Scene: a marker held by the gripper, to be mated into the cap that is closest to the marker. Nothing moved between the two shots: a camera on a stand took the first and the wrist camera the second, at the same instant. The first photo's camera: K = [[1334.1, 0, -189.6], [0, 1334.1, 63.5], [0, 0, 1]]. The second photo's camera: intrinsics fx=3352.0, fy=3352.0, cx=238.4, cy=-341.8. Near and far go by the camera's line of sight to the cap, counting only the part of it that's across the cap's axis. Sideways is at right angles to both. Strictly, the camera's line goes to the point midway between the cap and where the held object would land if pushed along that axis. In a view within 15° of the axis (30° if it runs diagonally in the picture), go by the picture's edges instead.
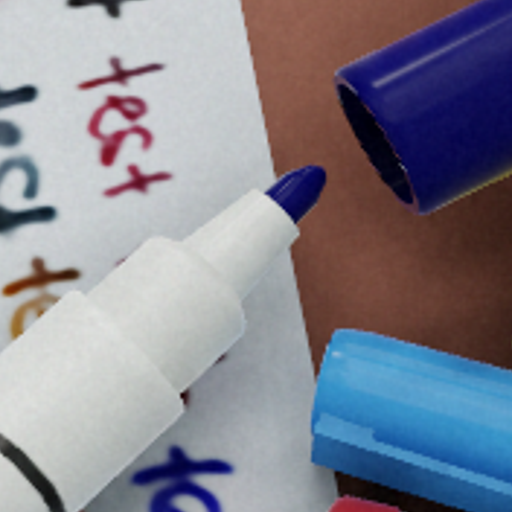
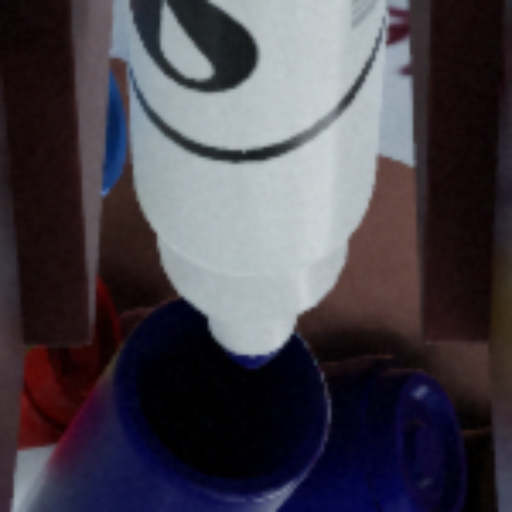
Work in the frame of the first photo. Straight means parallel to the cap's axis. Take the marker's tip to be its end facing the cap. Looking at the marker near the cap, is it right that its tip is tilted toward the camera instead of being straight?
No
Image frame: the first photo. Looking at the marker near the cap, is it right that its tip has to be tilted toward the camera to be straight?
Yes
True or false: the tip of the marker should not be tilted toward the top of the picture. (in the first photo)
True
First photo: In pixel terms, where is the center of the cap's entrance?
x=374, y=143
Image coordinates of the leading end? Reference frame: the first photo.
x=324, y=167
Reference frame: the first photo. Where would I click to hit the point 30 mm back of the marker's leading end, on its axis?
x=105, y=369
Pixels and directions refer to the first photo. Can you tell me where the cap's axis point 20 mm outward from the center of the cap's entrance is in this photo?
x=191, y=233
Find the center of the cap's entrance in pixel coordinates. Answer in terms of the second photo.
x=226, y=391
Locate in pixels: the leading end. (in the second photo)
x=251, y=359
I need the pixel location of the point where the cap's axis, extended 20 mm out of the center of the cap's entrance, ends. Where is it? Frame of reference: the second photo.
x=318, y=266
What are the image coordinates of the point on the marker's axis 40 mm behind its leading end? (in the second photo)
x=255, y=66
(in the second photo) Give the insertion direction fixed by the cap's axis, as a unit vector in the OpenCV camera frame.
[-0.32, 0.59, 0.74]
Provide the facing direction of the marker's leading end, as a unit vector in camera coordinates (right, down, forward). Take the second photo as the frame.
[0.00, 0.62, 0.79]
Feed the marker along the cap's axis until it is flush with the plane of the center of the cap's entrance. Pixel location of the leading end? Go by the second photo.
x=227, y=391
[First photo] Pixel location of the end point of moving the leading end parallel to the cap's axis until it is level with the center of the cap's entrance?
x=374, y=143
